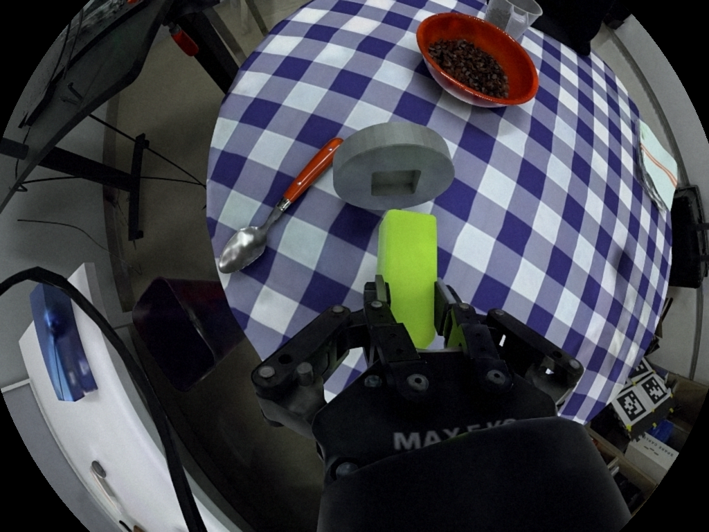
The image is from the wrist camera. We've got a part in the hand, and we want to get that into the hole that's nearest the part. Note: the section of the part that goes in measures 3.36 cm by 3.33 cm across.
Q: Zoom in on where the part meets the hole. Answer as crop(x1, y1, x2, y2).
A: crop(270, 90, 540, 360)
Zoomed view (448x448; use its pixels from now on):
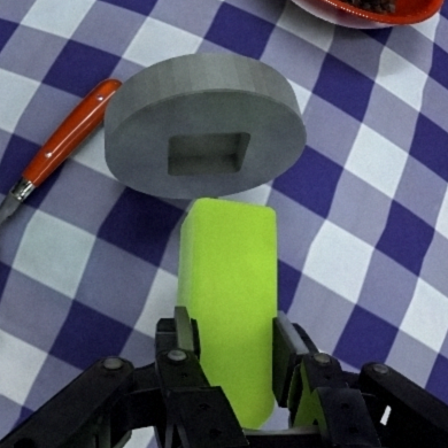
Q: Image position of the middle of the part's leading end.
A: (226, 215)
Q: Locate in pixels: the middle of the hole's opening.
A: (207, 155)
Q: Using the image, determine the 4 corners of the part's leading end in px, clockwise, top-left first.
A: (197, 194), (276, 205), (249, 232), (181, 223)
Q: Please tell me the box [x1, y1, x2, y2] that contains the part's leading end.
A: [181, 194, 276, 232]
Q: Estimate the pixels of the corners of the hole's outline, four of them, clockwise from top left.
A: (168, 135), (252, 132), (239, 172), (167, 176)
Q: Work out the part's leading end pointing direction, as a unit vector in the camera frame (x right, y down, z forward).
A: [0.07, -0.98, 0.21]
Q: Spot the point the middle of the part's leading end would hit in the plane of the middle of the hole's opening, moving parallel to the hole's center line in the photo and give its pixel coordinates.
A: (217, 154)
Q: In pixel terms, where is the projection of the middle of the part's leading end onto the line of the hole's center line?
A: (215, 215)
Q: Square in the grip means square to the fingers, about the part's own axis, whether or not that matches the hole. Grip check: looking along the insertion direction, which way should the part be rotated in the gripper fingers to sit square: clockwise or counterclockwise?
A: Counterclockwise
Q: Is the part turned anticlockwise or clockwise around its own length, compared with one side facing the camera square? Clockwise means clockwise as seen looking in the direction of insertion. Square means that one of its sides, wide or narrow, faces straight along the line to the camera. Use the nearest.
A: clockwise
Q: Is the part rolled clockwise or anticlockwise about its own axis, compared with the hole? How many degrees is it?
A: 9.0 degrees clockwise
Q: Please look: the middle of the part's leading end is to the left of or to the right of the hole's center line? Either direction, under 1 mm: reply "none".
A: right
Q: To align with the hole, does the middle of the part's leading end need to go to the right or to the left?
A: left
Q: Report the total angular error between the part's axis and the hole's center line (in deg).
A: 7.8
